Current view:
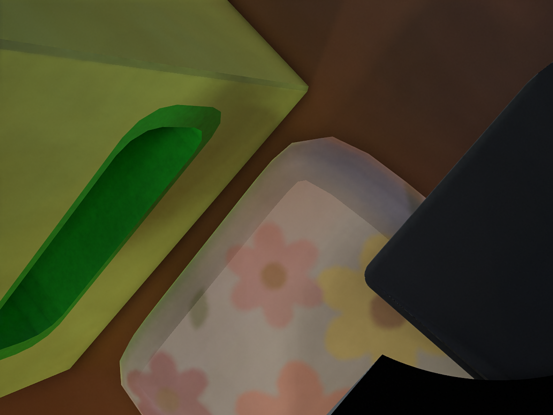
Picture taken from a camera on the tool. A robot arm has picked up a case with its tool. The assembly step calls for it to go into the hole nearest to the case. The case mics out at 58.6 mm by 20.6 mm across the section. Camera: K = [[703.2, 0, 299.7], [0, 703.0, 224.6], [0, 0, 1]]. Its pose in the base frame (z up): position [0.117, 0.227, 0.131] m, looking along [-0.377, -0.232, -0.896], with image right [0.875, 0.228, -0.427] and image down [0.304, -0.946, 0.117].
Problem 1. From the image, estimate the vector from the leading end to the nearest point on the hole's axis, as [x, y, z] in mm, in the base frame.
[-8.5, -14.9, 3.9]

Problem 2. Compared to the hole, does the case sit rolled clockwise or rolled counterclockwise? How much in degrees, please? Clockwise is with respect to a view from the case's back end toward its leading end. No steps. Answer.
Clockwise, 6.0°

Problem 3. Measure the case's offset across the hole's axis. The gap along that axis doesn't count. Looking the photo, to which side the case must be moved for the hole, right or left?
Left

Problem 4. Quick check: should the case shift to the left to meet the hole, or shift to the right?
It should shift to the left.

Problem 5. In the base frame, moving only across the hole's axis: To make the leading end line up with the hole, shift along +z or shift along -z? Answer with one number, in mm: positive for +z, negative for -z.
3.9

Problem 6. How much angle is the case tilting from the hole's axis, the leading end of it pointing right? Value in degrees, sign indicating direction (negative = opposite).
-8.6

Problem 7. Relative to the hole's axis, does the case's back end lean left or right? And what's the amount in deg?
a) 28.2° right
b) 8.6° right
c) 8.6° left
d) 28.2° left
b

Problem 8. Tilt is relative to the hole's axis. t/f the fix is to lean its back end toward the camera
true

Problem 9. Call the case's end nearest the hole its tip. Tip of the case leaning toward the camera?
Yes

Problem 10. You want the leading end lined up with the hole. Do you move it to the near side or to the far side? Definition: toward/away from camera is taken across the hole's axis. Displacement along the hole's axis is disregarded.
Far side

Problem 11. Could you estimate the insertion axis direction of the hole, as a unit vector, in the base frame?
[-0.87, 0.50, 0.00]

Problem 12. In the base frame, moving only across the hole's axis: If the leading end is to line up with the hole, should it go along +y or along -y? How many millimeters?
-y, 14.9 mm

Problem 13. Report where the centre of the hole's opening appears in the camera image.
x=85, y=247

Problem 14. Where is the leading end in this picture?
x=207, y=246

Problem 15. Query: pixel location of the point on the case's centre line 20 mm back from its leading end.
x=296, y=325

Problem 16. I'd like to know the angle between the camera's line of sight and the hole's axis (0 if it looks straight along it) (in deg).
68.3°

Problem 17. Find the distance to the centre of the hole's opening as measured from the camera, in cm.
13.2 cm

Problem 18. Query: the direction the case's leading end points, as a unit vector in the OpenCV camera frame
[-0.75, -0.65, 0.11]

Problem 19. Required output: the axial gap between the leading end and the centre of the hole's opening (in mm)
15.9 mm

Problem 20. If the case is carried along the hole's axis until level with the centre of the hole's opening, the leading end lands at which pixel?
x=151, y=179
